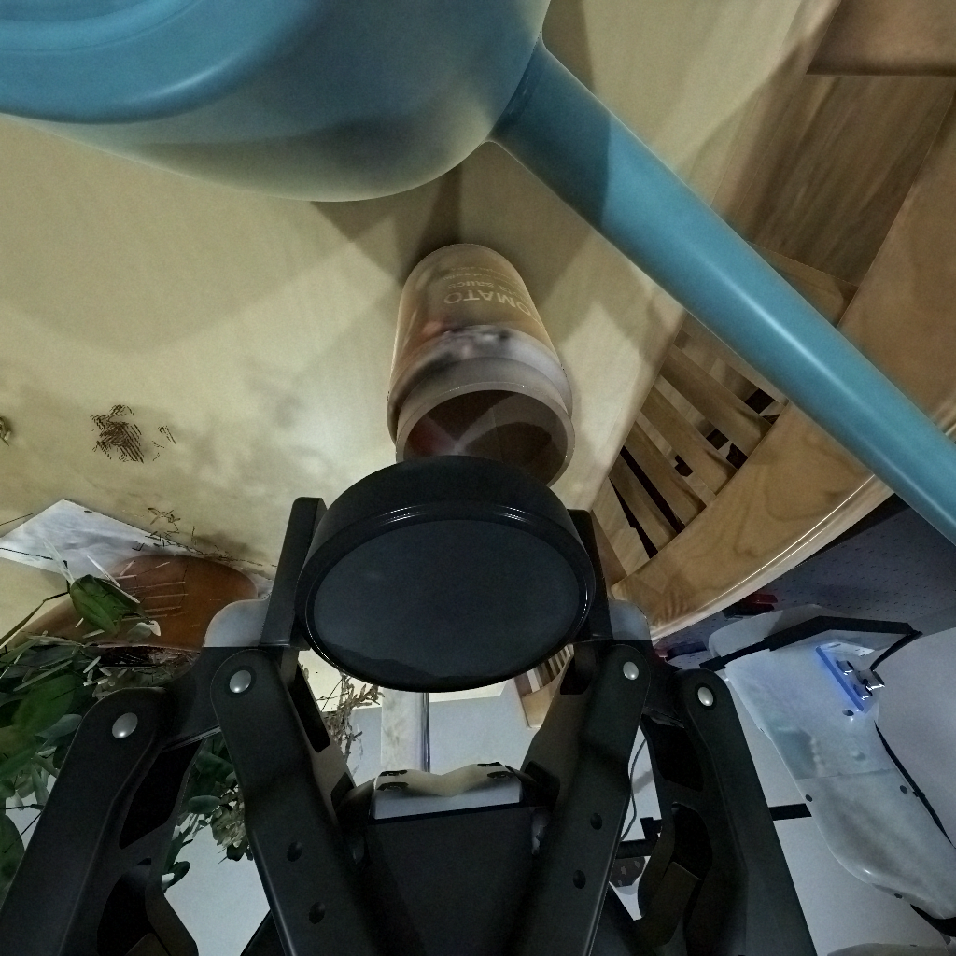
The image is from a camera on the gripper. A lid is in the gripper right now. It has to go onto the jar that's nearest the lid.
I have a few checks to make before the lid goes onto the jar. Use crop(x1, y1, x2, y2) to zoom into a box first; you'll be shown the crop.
crop(150, 290, 610, 750)
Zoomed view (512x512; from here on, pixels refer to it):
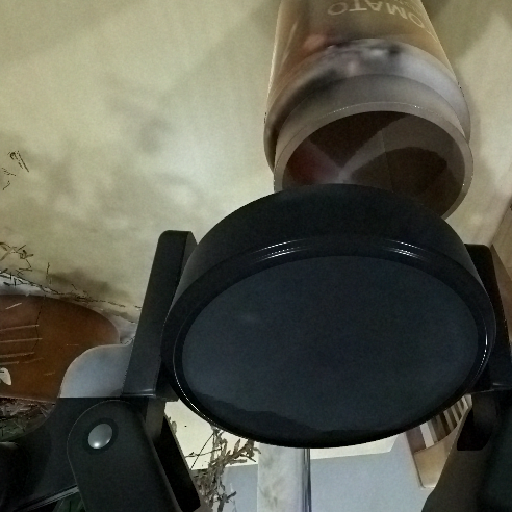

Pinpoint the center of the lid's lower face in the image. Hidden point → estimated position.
(332, 307)

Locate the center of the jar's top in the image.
(374, 188)

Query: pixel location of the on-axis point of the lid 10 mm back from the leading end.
(334, 339)

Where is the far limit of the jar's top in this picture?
(376, 248)

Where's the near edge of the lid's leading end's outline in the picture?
(312, 183)

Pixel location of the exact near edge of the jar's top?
(371, 101)

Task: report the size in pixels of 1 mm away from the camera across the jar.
2.1

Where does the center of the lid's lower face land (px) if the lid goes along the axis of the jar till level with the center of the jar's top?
(328, 189)

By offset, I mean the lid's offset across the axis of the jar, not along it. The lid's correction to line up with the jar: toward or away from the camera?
Away

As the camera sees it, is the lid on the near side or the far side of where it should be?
the near side

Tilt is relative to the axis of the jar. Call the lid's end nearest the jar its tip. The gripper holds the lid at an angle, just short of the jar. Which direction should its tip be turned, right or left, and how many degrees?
Right, 2 degrees

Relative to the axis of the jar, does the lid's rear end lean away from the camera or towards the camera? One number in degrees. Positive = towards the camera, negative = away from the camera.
14

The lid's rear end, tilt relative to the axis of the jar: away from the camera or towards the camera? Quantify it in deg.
14 degrees towards

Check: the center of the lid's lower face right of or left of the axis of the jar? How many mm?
15.4 mm left

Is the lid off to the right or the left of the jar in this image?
The left
